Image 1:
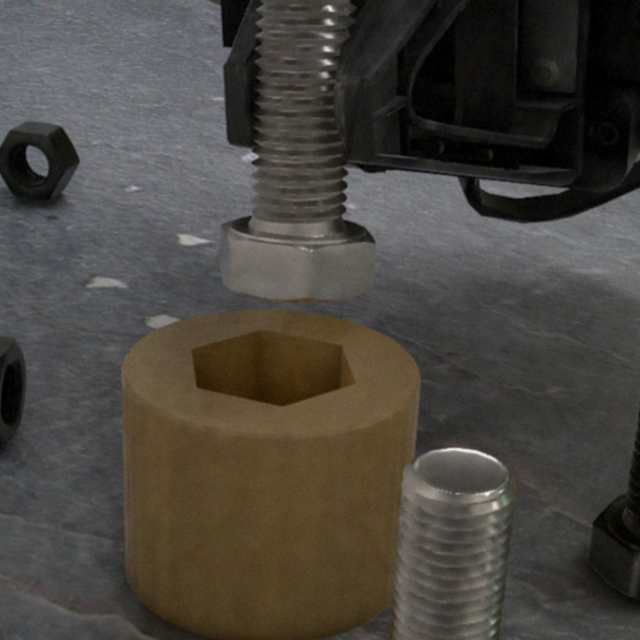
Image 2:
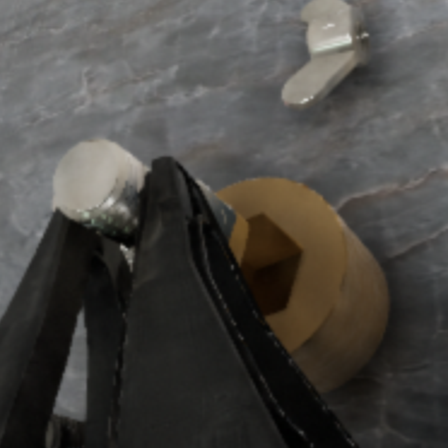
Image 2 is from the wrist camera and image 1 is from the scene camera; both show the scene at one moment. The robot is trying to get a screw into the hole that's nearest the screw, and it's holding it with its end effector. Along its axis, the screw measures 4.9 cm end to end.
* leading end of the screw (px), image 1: (295, 286)
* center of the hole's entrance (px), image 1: (272, 366)
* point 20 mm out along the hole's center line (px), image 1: (275, 258)
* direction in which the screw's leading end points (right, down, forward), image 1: [-0.05, 0.95, 0.31]
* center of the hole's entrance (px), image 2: (246, 270)
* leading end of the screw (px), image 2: (197, 246)
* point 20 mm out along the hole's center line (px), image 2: (209, 242)
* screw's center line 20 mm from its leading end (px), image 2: (158, 222)
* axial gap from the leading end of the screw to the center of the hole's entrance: 16.6 mm
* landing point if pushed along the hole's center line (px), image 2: (228, 269)
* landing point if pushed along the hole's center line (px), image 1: (291, 375)

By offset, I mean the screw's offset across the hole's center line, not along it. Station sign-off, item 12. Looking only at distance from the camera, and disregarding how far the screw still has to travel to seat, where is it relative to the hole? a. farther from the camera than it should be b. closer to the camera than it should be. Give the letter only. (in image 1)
b

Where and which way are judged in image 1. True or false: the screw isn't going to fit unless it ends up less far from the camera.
False

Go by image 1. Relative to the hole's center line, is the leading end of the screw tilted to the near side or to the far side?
near side

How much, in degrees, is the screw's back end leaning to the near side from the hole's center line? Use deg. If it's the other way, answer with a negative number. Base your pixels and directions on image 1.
-8
